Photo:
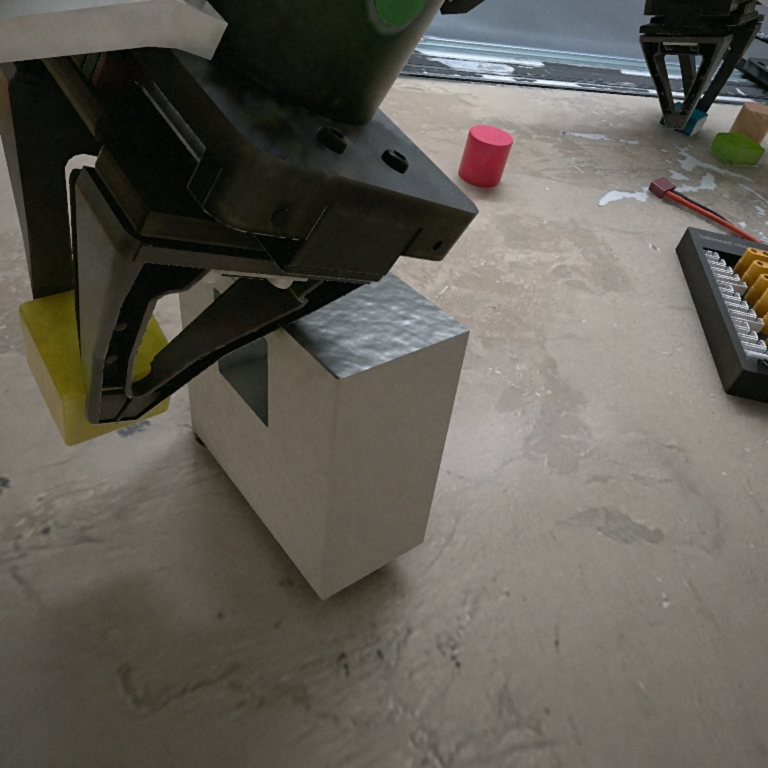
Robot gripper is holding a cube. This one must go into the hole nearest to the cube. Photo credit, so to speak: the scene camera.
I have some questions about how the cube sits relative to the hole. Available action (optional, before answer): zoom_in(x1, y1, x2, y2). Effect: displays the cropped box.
zoom_in(0, 100, 320, 420)
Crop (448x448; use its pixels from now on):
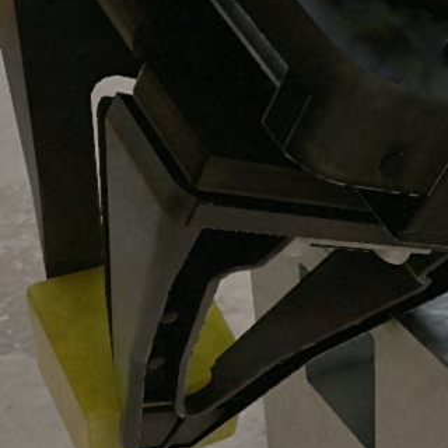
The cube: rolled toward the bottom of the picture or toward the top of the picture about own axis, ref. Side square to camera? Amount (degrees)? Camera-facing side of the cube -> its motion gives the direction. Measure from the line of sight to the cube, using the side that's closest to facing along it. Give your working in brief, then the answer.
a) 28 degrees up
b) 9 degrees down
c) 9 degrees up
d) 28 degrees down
Across its leading end, its midline runs from (182, 286) to (244, 403)
Square to the camera, that would run from (187, 273) to (237, 412)
So it's rolled about 28° toward the top of the picture
Answer: a
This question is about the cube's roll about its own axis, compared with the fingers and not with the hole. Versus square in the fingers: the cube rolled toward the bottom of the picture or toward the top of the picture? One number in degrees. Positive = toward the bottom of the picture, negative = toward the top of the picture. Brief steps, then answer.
Across its leading end, its midline runs from (182, 286) to (244, 403)
Square in the fingers, that would run from (181, 293) to (245, 397)
So it's rolled about 10° toward the bottom of the picture
Answer: 10
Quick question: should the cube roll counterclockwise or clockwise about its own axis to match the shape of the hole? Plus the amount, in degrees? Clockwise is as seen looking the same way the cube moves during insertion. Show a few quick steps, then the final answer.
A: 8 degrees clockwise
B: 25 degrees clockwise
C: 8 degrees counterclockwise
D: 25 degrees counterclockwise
Across its leading end, its midline runs from (182, 286) to (244, 403)
Matched to the hole, that would run from (183, 308) to (244, 382)
So it's rolled about 25° clockwise
Answer: D
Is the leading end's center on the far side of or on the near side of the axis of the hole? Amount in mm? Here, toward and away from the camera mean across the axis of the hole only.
10.0 mm to the far side
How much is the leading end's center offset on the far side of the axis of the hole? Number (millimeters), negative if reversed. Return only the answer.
10.0
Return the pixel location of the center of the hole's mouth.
(337, 360)
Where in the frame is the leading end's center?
(212, 343)
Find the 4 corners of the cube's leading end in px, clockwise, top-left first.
(185, 242), (252, 366), (237, 436), (178, 324)
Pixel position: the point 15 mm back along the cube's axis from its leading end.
(138, 366)
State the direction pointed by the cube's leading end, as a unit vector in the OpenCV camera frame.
[0.78, -0.33, 0.53]
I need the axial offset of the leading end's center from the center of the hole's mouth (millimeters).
20.5
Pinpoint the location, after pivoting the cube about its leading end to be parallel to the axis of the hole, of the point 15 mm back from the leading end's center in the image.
(138, 365)
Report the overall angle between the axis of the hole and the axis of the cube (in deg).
1
